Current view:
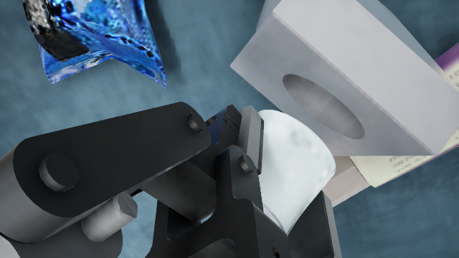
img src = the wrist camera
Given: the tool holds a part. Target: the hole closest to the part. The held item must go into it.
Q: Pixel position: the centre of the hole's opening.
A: (322, 107)
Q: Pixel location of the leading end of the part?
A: (294, 144)
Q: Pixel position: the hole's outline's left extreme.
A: (282, 77)
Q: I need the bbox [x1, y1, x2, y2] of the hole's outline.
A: [282, 74, 364, 139]
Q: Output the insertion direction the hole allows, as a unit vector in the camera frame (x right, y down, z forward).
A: [0.63, -0.76, 0.14]
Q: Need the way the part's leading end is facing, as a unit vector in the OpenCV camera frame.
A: [0.62, -0.69, 0.37]
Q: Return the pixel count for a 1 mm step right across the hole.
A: 2.8
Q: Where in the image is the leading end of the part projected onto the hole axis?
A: (293, 143)
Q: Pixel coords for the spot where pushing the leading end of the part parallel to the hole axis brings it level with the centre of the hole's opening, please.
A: (323, 107)
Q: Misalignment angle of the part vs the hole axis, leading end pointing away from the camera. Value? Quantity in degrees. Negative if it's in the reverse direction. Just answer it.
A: 14
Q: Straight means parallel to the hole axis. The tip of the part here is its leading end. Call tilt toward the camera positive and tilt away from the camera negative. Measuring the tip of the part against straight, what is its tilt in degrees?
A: -14°
